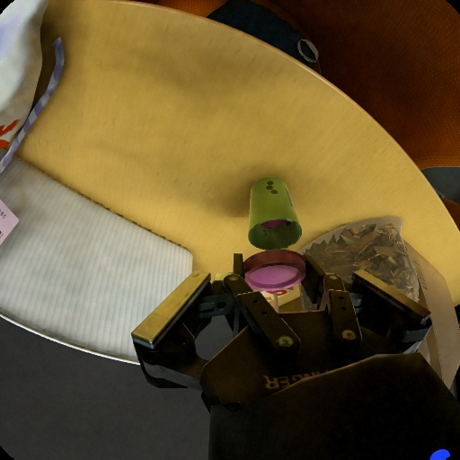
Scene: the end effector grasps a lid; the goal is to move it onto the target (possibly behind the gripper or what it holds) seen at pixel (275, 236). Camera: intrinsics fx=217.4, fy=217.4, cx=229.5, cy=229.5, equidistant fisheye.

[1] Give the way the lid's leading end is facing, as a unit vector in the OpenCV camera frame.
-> [0.01, -0.77, 0.63]
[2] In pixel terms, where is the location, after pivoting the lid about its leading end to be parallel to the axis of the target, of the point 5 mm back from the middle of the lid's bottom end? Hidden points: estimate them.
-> x=274, y=273
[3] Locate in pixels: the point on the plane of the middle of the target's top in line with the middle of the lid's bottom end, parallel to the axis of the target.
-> x=270, y=237
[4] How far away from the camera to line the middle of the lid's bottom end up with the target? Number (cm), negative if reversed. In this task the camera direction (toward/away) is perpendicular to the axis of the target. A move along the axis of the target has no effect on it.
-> -0.1
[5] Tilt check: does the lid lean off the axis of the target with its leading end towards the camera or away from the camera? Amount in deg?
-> 1° away
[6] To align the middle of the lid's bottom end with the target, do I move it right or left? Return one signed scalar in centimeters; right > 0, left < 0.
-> +0.4
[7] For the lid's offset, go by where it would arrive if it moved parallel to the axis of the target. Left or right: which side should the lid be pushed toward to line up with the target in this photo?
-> right
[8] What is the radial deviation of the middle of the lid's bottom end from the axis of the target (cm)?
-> 0.4
